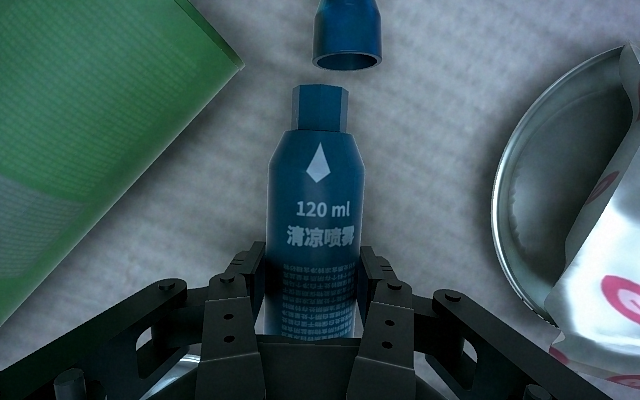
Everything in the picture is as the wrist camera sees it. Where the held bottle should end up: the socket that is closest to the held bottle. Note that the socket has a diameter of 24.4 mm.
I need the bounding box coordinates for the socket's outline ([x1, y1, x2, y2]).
[317, 53, 377, 70]
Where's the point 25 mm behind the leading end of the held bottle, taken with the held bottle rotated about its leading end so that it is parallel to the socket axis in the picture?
(320, 150)
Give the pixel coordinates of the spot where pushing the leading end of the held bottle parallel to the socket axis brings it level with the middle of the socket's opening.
(320, 62)
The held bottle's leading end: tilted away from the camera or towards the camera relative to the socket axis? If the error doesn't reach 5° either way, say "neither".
neither
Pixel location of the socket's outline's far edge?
(345, 70)
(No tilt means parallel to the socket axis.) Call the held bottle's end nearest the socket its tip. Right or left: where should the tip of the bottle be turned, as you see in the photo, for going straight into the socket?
left
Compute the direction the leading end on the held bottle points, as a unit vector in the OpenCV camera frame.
[0.05, -0.99, -0.14]
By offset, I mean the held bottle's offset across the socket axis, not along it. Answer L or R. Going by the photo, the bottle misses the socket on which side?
L
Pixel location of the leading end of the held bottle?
(320, 90)
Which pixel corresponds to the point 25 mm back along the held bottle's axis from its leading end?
(317, 149)
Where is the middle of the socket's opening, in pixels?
(346, 62)
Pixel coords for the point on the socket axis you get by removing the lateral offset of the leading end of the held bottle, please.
(346, 89)
